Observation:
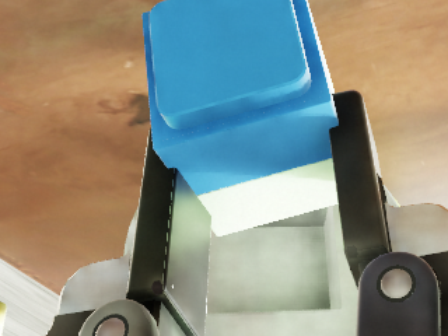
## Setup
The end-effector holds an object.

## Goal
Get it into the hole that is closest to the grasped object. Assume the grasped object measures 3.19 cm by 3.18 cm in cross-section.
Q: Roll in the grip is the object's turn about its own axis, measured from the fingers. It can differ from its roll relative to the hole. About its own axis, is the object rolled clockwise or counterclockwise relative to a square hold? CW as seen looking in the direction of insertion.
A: counterclockwise
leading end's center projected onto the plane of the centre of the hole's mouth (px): (268, 228)

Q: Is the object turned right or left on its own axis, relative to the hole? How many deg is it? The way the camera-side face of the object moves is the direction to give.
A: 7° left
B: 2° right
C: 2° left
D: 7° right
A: D

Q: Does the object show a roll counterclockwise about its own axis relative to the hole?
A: yes

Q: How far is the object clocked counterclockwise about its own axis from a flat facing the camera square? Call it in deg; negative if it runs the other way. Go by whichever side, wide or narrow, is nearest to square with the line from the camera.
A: -12

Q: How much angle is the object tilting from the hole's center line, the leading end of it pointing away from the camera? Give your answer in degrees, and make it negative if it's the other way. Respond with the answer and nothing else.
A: 7
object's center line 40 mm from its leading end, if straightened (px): (290, 32)
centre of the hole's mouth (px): (272, 249)
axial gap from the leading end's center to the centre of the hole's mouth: 34.2 mm

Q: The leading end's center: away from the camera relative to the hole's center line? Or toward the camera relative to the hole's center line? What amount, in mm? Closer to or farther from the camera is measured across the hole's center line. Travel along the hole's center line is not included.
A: away, 5.6 mm

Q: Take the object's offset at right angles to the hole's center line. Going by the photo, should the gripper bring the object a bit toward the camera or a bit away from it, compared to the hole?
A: A bit toward the camera, 5.6 mm.
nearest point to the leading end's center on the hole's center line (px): (282, 176)
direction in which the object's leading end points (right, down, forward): [0.16, 0.57, 0.81]
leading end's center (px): (276, 153)
